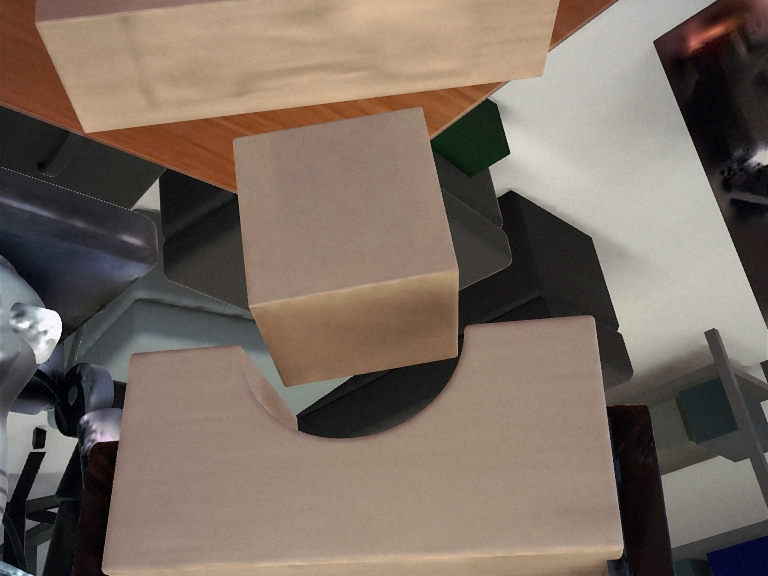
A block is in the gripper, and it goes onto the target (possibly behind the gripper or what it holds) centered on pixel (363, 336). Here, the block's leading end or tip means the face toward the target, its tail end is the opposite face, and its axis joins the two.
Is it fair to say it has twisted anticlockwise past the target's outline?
Yes

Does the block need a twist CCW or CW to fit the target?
It needs a 6.6° twist CW.

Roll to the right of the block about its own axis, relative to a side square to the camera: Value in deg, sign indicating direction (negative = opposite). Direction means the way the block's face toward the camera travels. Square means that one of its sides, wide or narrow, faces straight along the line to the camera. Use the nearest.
-11.1

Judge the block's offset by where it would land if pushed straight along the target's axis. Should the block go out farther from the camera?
Yes

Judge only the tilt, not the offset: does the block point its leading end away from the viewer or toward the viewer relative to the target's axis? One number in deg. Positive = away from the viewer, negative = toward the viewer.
-0.6

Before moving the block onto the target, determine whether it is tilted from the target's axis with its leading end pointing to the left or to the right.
Right

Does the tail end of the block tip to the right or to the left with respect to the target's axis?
Left

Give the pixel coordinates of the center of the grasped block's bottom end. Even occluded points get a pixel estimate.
(373, 375)

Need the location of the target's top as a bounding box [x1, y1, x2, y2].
[245, 270, 461, 390]

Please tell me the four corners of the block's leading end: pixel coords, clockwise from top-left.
(127, 351), (595, 312), (591, 395), (205, 423)

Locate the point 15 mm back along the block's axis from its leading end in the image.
(373, 479)

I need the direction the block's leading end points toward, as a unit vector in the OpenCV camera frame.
[-0.01, -0.89, 0.46]

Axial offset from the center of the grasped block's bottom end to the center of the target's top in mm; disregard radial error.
7.9 mm

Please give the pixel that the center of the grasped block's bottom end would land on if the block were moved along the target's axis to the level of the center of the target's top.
(365, 325)
